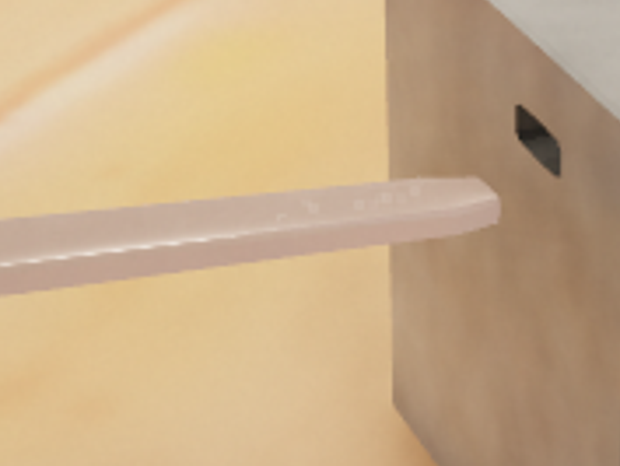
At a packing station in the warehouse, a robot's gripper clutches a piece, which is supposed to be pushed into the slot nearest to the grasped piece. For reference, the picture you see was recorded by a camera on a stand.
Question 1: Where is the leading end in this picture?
(486, 200)
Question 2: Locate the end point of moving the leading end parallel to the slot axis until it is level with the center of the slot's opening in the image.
(543, 189)
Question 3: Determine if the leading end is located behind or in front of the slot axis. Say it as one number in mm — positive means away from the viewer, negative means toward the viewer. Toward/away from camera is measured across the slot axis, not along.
0.6
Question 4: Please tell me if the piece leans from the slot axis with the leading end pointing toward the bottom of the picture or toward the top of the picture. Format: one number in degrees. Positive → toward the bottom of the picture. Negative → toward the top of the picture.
4
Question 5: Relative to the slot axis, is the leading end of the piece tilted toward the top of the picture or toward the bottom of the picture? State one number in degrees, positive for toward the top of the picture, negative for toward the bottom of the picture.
-4
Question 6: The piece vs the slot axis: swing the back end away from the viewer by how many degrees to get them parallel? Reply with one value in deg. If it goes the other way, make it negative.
5
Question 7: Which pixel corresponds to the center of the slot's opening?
(538, 140)
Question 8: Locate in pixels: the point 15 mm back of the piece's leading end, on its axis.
(233, 229)
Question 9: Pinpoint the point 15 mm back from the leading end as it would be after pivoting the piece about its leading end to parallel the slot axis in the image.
(230, 248)
